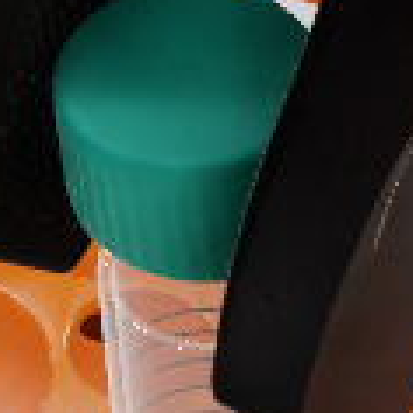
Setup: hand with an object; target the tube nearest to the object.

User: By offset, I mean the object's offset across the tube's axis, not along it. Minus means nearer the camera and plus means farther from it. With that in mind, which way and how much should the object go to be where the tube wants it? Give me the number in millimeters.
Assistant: -6.7 mm
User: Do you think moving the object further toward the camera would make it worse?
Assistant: No
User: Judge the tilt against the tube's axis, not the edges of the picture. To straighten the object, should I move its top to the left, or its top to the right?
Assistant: Top to the right
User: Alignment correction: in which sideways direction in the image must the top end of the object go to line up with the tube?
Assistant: Right
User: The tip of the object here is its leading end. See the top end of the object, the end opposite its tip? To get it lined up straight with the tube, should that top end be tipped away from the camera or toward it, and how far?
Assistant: Away from the camera, 8 degrees.
